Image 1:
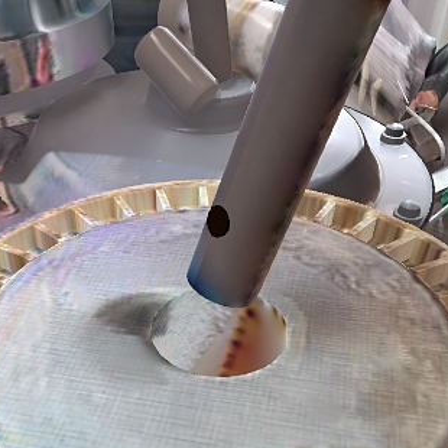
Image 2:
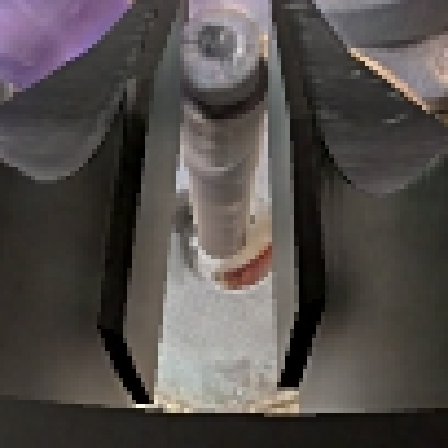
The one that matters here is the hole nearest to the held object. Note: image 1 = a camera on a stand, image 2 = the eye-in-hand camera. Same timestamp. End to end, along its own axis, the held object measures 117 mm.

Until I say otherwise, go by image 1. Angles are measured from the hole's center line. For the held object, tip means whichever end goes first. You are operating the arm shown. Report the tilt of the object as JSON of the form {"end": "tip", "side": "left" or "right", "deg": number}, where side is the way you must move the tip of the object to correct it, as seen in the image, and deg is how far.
{"end": "tip", "side": "right", "deg": 18}
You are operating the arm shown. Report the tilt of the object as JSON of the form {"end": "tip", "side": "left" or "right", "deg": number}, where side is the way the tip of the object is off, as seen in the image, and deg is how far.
{"end": "tip", "side": "left", "deg": 18}
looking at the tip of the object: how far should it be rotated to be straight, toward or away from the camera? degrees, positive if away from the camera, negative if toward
+8°
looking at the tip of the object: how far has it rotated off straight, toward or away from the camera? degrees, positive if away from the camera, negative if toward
-8°
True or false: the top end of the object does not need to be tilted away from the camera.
True
